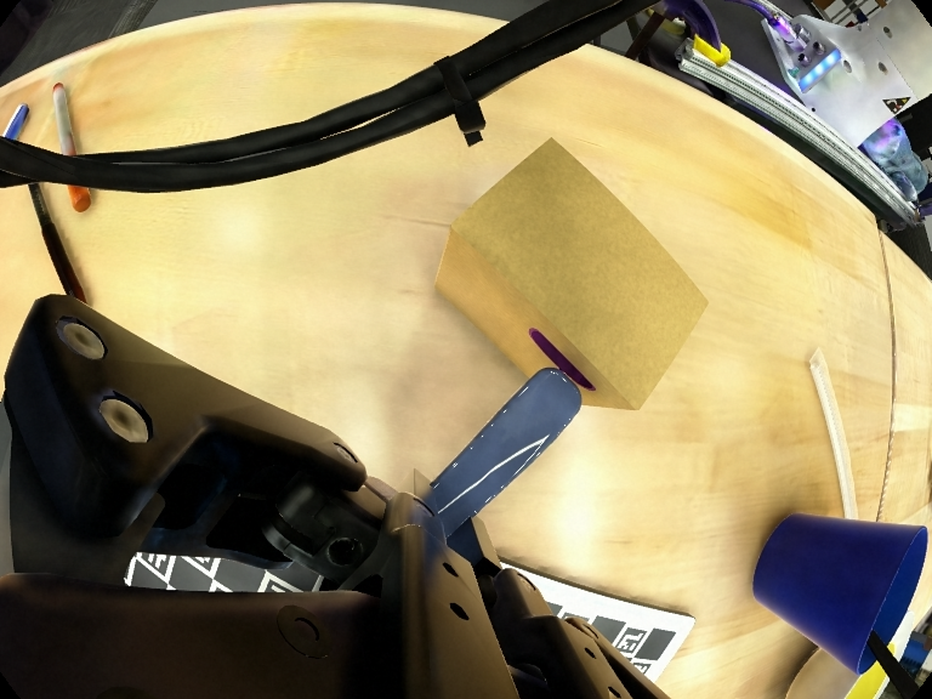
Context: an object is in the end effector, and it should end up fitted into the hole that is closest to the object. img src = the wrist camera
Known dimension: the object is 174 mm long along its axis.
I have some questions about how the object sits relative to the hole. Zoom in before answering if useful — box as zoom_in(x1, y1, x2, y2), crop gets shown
zoom_in(450, 300, 720, 570)
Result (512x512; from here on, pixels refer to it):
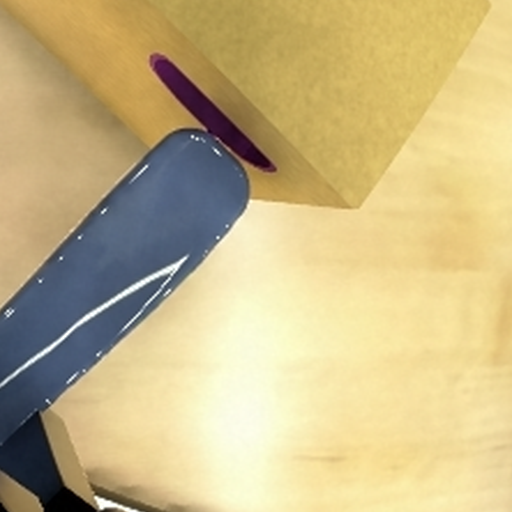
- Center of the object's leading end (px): [226, 148]
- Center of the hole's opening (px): [208, 115]
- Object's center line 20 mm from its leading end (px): [136, 244]
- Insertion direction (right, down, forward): [0.67, -0.72, 0.17]
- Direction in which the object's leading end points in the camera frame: [0.68, -0.73, -0.02]
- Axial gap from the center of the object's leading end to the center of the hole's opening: 2.3 mm
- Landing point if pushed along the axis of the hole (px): [235, 137]
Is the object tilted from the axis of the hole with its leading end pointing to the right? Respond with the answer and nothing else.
Yes
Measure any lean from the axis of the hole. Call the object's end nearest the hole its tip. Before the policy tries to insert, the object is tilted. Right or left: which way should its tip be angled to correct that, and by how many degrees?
Left, 3 degrees
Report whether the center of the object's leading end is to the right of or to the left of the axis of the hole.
Right
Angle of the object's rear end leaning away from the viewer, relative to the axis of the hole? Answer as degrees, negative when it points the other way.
+10
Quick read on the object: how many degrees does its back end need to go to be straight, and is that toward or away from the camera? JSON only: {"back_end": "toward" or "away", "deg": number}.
{"back_end": "toward", "deg": 10}
